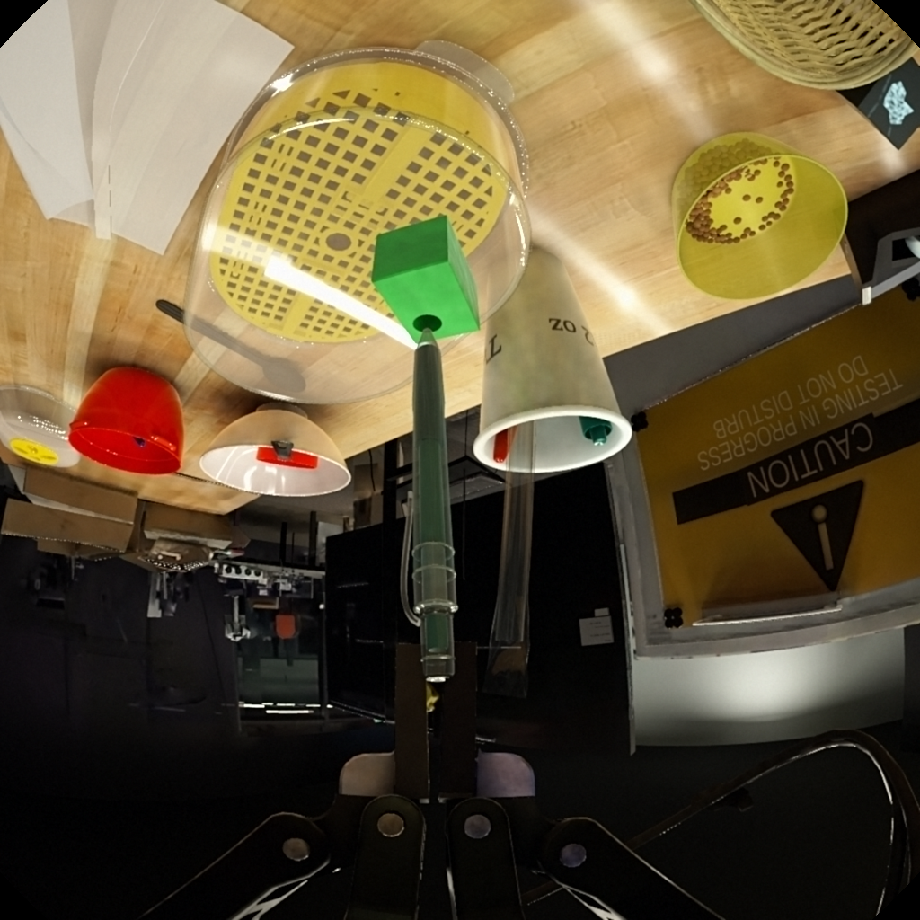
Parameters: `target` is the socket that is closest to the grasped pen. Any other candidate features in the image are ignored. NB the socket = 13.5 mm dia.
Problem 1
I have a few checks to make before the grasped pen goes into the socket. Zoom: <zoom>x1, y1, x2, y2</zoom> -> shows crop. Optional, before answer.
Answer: <zoom>350, 240, 500, 390</zoom>
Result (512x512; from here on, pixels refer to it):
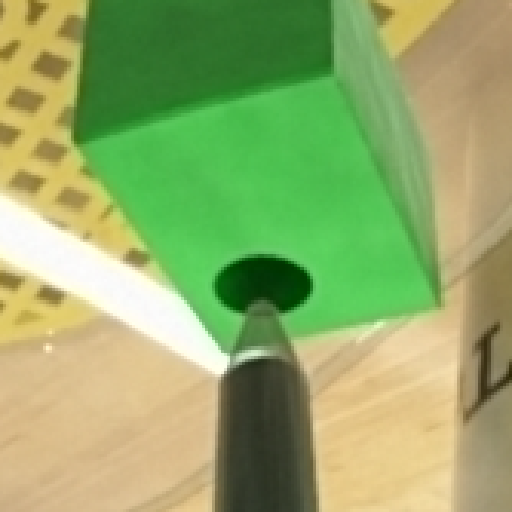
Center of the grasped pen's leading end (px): [262, 307]
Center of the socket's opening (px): [262, 286]
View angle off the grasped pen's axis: 32°
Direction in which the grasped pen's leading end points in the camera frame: [-0.07, -0.76, 0.65]
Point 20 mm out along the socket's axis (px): [262, 408]
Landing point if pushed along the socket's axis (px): [262, 247]
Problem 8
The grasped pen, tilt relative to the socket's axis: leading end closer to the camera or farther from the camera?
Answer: Farther
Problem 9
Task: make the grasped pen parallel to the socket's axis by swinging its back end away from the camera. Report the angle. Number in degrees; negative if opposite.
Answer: 21
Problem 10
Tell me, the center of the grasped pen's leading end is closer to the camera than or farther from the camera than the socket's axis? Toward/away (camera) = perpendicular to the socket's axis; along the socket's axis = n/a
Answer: Closer
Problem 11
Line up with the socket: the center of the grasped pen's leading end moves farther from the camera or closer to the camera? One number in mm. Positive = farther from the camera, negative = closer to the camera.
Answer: 8.3
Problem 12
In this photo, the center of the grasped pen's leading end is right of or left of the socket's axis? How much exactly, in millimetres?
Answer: Left, 0.1 mm
